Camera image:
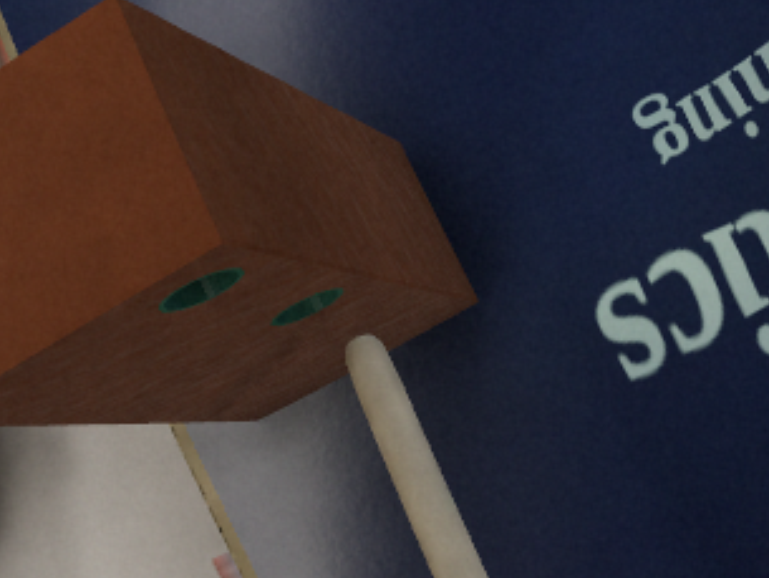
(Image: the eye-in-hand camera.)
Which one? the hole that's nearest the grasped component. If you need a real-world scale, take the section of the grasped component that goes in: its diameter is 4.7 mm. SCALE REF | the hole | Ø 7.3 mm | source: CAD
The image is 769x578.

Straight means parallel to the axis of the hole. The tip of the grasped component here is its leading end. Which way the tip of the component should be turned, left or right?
It should be turned to the left.

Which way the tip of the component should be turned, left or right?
It should be turned to the left.

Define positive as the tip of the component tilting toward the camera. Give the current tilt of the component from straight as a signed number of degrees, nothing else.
-18

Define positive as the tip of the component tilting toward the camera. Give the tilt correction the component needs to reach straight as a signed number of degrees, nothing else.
18

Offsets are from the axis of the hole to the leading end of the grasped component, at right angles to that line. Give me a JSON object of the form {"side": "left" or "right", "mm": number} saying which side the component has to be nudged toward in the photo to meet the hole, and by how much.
{"side": "left", "mm": 3.4}
